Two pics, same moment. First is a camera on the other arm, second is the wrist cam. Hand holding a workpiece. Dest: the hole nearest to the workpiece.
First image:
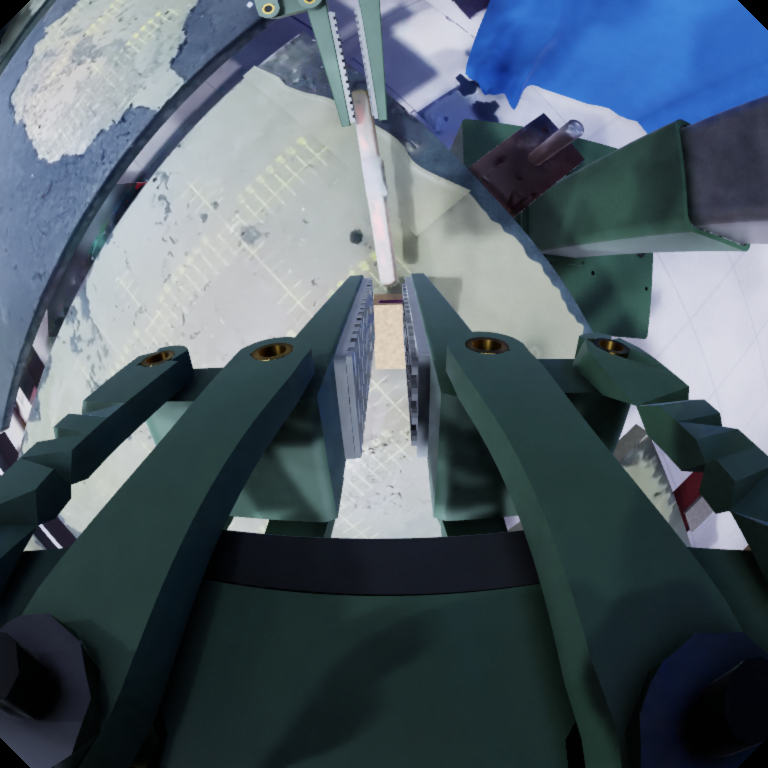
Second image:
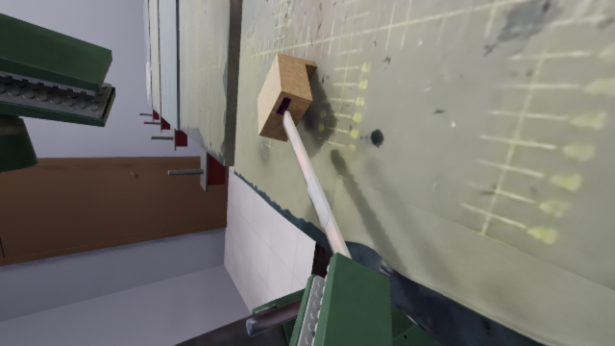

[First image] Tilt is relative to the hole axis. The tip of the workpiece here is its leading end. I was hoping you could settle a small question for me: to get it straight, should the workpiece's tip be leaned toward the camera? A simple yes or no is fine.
No

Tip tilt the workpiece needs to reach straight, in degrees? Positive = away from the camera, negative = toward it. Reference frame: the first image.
+9°

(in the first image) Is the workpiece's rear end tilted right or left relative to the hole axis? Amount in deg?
left, 6°

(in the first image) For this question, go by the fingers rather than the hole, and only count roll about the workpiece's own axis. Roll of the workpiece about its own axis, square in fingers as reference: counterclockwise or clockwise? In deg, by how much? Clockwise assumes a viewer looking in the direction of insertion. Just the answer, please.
counterclockwise, 11°

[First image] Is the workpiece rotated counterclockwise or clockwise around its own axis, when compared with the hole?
counterclockwise
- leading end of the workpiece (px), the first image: (390,286)
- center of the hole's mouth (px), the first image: (391,301)
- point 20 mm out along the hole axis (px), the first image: (390,269)
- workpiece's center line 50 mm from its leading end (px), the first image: (377,204)
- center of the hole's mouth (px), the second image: (283,106)
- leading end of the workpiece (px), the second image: (284,115)
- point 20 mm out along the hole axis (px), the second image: (286,127)
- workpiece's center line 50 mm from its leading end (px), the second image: (309,175)
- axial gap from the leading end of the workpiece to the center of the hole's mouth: 9.2 mm
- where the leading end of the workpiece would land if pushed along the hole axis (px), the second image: (283,106)
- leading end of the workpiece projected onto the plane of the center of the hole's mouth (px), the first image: (390,301)
